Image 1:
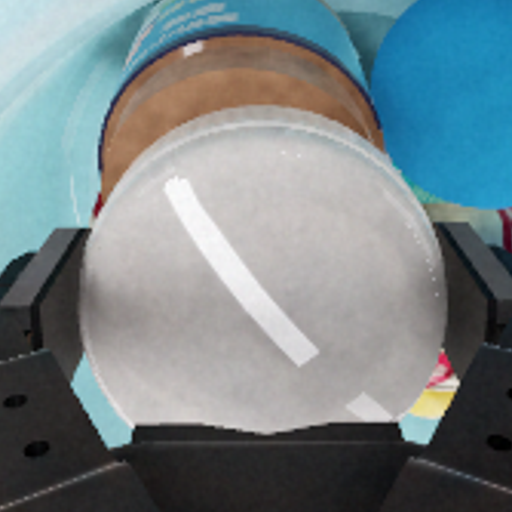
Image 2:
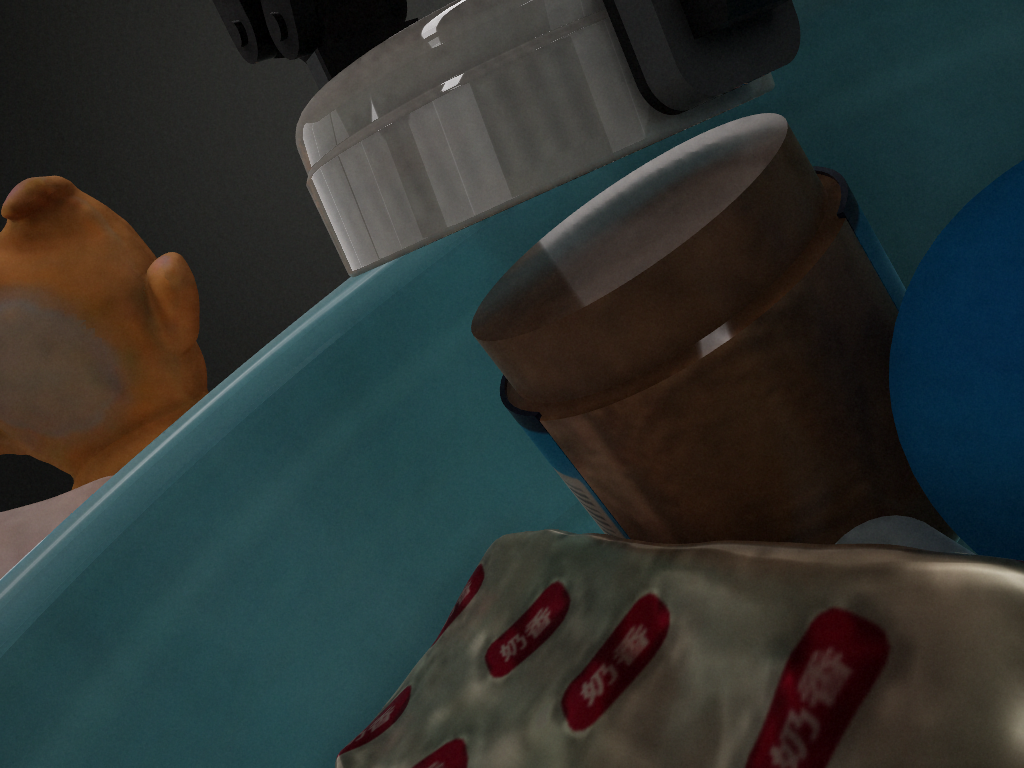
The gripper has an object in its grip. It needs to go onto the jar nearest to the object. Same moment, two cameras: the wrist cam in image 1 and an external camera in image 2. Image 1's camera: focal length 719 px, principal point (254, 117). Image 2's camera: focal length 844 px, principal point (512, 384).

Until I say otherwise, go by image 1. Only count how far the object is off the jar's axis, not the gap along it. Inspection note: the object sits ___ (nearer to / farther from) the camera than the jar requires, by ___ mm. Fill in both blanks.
Farther from, 9.1 mm
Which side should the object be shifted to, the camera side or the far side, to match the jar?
The camera side, 9.1 mm.
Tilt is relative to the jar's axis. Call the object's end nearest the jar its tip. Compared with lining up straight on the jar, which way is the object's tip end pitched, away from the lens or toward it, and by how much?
Away from the lens, 15°
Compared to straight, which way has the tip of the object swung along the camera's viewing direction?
Away from the camera
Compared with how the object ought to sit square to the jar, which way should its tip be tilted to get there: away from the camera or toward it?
Toward it
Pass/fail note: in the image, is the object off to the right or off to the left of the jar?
Off to the right
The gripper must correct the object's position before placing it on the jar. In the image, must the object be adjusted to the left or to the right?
To the left
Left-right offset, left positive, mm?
-4.0 mm
